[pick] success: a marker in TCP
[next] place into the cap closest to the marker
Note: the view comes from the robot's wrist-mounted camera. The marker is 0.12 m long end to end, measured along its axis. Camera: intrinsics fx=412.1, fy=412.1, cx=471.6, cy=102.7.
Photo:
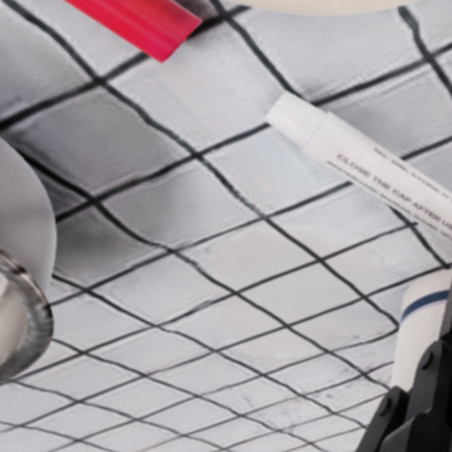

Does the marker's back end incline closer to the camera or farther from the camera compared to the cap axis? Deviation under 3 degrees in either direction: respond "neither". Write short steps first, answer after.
If it were straight, the marker would be seen about 101° from end-on
It's seen about 87° from end-on
Its back end leans 101 - 87 = 14° closer to the camera, so its leading end points farther from the camera
Answer: Closer

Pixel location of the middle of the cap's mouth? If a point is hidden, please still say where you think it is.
(182, 42)

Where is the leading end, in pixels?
(274, 104)

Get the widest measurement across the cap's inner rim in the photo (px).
49

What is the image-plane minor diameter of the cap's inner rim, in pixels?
1

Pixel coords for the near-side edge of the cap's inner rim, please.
(182, 41)

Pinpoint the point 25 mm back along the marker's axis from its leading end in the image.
(343, 149)

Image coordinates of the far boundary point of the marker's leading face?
(275, 105)

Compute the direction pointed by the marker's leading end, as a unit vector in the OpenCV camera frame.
[-0.75, -0.58, -0.31]

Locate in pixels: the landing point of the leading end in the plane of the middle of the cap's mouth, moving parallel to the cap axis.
(181, 42)

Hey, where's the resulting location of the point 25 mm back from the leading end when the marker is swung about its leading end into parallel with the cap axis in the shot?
(339, 147)

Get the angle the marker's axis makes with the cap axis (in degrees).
14
